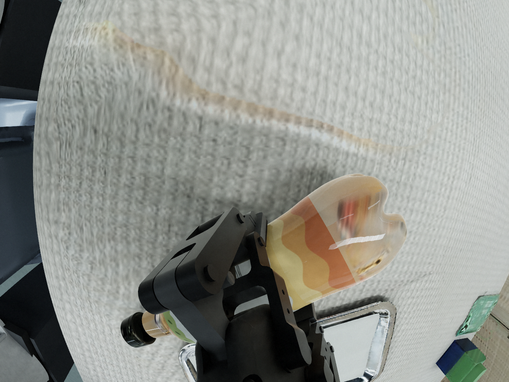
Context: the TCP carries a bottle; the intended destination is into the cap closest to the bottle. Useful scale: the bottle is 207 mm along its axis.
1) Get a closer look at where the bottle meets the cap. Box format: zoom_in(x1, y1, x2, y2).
zoom_in(110, 270, 210, 370)
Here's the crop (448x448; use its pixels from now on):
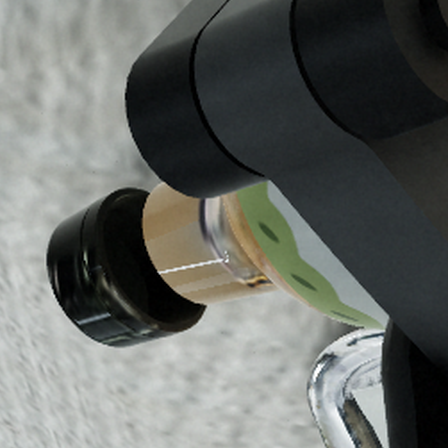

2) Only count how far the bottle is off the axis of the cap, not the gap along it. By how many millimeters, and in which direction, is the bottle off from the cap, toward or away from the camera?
1.9 mm toward the camera

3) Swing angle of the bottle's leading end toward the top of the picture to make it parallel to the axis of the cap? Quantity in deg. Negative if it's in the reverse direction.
-2

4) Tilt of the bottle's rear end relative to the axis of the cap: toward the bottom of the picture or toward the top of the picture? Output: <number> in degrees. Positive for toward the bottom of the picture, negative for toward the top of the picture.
2

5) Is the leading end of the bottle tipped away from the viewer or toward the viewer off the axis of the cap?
Away

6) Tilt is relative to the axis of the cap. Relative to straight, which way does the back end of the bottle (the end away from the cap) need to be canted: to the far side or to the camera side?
Far side

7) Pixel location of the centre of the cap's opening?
(155, 258)

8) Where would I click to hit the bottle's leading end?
(193, 241)

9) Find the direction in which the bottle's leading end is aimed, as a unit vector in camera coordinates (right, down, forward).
[-0.85, 0.51, 0.15]

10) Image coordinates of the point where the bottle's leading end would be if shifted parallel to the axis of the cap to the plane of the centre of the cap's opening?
(150, 260)
